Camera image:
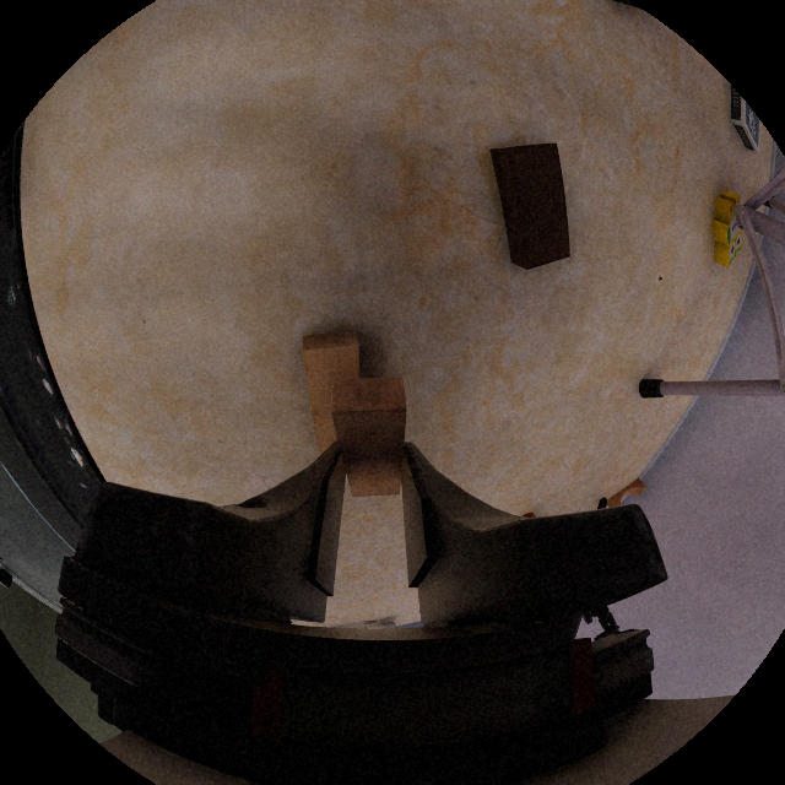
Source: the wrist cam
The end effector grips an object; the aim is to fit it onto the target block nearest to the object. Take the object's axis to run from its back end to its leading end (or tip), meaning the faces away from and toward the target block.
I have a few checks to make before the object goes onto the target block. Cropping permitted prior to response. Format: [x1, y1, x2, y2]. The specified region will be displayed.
[200, 200, 540, 540]
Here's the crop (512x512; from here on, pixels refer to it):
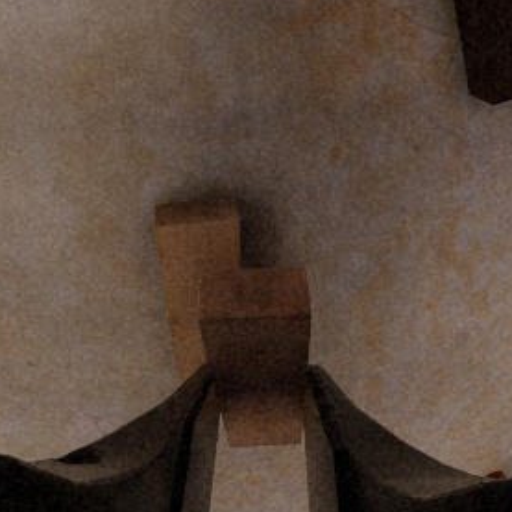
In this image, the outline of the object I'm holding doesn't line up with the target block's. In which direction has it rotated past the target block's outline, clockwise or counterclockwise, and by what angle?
Counterclockwise, 3°.
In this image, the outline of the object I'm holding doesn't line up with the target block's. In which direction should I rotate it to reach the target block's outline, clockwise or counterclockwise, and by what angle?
Clockwise, 3°.
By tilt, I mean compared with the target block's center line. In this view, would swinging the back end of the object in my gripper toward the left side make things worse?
Yes
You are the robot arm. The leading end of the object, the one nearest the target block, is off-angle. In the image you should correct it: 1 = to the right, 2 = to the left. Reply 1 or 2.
2
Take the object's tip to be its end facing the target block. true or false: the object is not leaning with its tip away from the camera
true
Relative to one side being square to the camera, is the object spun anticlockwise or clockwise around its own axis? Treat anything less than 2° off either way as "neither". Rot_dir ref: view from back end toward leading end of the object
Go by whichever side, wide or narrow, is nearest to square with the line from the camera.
neither
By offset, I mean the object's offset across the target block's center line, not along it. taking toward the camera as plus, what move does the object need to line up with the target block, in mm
-1.8 mm
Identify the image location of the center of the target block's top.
(206, 321)
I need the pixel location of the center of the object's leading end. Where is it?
(259, 354)
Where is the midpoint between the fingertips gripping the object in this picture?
(261, 358)
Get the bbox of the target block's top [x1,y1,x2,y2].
[152, 215, 247, 401]
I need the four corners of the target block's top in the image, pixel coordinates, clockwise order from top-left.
(152, 225), (240, 215), (247, 392), (181, 401)
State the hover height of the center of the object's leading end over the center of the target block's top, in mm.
22.4
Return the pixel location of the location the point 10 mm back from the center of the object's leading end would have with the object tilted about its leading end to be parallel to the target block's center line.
(266, 378)
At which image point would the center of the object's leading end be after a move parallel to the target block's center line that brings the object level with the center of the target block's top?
(246, 308)
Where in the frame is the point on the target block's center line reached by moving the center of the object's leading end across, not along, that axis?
(214, 369)
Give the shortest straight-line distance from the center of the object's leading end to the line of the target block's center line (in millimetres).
14.2
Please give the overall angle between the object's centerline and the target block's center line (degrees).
17
